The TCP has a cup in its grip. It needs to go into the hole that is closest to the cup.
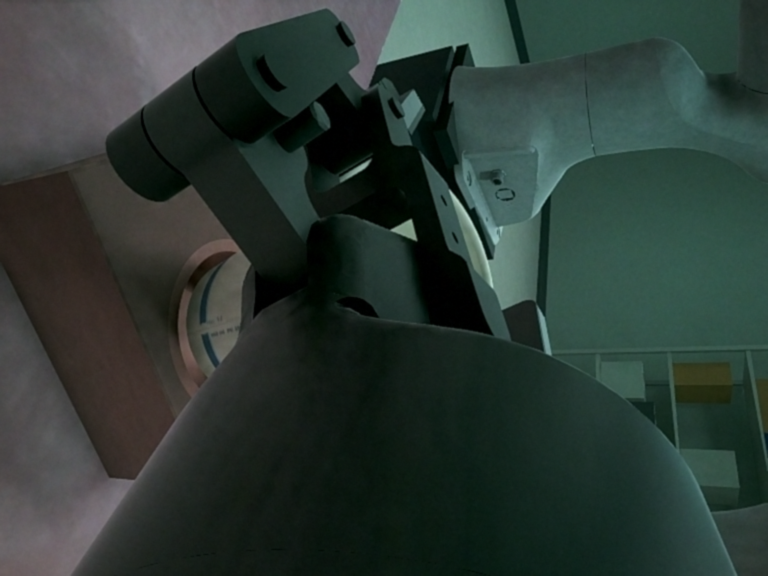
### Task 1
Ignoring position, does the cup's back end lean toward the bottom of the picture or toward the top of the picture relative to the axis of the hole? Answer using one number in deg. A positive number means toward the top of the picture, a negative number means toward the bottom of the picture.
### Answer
7
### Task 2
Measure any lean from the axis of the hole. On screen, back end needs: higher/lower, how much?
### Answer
Lower, 7°
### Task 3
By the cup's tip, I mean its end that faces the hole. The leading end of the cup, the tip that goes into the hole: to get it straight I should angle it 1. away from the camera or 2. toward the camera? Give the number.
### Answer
2
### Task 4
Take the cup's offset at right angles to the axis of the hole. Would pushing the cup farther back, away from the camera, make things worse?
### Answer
No
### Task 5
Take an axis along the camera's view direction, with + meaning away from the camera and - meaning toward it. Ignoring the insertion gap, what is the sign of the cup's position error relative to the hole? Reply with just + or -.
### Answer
-
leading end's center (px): (250, 326)
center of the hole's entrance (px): (234, 326)
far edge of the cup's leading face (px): (305, 321)
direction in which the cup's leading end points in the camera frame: [-0.71, 0.19, 0.68]
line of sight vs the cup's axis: 34 degrees
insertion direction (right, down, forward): [-0.90, 0.07, 0.42]
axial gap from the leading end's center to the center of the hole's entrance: 11.0 mm
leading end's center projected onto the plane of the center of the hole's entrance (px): (227, 328)
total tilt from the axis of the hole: 20 degrees
